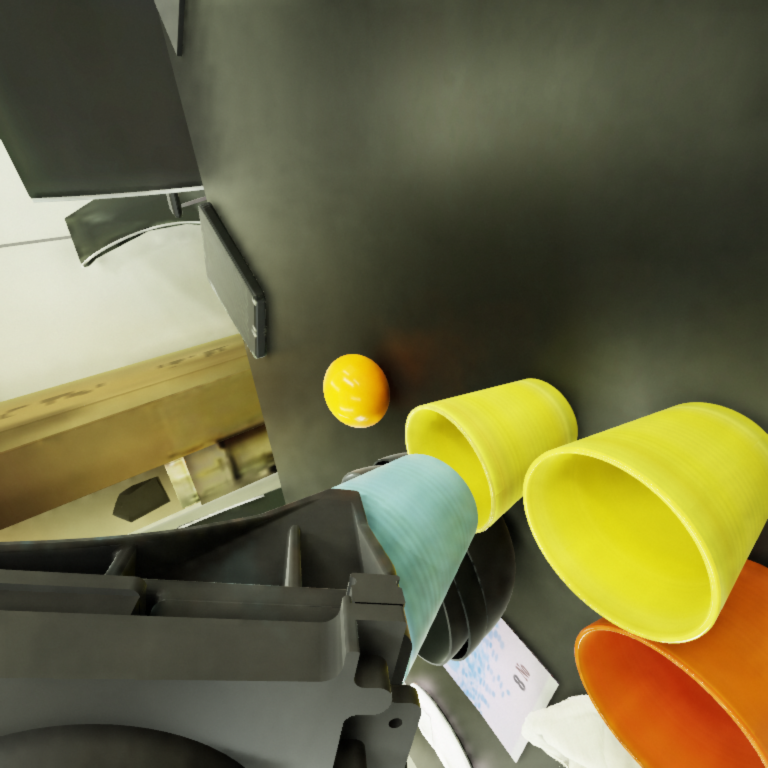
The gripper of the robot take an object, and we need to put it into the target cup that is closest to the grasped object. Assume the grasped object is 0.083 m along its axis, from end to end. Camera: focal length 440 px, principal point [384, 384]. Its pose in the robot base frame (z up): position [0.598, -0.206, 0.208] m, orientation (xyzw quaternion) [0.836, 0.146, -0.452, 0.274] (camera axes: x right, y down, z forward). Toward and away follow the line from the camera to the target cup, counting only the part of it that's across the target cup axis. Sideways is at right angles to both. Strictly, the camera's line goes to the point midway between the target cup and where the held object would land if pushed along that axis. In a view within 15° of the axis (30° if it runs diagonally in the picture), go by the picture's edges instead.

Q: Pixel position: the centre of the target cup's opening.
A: [444, 469]
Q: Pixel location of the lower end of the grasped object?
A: [430, 501]
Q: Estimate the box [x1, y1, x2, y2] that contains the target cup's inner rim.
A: [406, 409, 490, 528]
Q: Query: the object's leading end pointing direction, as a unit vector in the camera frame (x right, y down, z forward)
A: [0.58, -0.28, 0.77]
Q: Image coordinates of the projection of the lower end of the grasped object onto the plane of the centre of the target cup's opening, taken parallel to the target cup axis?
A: [462, 483]
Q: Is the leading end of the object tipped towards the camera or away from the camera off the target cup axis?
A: away
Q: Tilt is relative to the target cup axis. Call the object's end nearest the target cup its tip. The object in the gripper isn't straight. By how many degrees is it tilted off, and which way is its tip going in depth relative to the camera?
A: 22°, tip away from the camera
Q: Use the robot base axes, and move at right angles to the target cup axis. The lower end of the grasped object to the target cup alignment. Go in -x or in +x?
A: -x
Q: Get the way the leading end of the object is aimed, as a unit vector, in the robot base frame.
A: [-0.34, -0.23, -0.91]
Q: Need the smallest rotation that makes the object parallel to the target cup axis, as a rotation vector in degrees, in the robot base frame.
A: [13, -20, 0]
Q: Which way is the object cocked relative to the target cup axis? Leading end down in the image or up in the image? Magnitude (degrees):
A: up, 9°
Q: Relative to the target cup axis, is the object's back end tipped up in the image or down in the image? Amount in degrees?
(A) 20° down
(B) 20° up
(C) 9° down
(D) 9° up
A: C
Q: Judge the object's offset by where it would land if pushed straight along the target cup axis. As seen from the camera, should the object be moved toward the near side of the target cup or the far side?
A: far
